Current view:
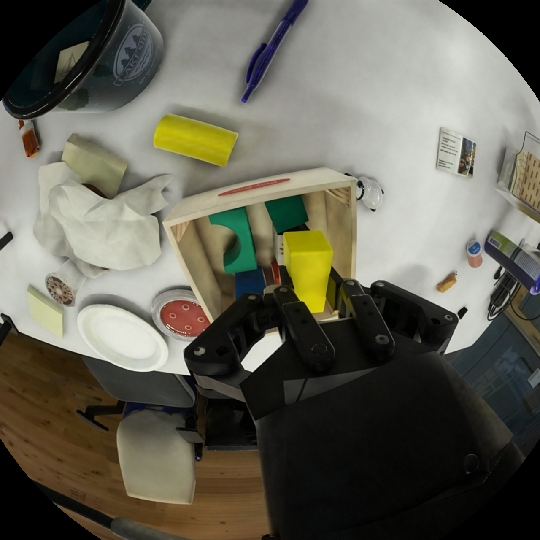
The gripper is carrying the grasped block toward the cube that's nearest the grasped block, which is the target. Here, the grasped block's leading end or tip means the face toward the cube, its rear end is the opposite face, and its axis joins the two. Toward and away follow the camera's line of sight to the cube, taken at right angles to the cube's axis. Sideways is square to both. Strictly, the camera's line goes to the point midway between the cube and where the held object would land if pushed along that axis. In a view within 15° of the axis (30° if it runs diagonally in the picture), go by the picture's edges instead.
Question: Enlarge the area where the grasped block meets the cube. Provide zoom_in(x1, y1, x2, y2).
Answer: zoom_in(260, 190, 370, 300)
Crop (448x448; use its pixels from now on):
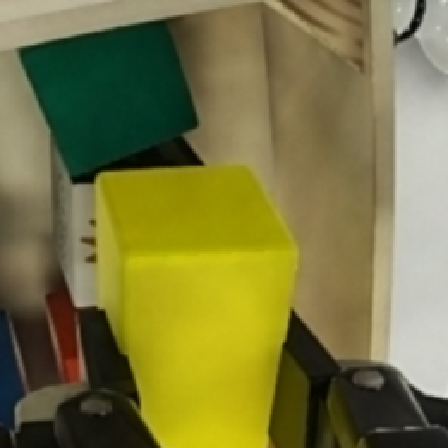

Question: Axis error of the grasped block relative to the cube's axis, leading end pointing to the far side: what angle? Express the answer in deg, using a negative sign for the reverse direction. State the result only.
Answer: -2

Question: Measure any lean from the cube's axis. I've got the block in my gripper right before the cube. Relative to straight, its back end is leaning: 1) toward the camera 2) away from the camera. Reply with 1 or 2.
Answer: 2

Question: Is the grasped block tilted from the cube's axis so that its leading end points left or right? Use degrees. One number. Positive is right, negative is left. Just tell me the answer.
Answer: 6

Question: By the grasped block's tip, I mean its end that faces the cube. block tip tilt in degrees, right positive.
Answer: 6

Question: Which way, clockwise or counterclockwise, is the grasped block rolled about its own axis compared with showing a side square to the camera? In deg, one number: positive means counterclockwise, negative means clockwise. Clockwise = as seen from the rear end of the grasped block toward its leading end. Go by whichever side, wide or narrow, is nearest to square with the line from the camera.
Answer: -15

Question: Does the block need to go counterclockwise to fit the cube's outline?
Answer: No

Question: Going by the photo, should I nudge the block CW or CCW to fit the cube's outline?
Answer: Nudge it 2° CW.

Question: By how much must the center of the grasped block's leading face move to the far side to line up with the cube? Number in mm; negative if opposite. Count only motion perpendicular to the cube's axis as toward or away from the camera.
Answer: -3.9

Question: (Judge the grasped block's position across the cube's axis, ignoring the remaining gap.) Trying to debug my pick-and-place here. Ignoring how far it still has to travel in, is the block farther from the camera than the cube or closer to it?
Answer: Farther

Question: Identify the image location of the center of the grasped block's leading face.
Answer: (169, 298)

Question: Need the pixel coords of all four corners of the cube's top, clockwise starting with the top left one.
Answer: (71, 182), (216, 172), (206, 297), (72, 310)

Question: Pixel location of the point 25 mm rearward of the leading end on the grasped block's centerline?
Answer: (192, 381)

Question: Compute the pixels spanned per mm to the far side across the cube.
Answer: 4.0

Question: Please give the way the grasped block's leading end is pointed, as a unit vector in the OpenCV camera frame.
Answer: [-0.06, -0.62, 0.78]

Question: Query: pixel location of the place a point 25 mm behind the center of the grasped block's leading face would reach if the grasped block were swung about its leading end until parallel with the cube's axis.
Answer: (204, 373)

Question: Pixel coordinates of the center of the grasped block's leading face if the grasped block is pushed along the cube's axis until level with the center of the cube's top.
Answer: (149, 256)

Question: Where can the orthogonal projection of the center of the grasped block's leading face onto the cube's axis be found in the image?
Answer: (162, 283)

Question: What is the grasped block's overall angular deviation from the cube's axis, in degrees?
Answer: 6°
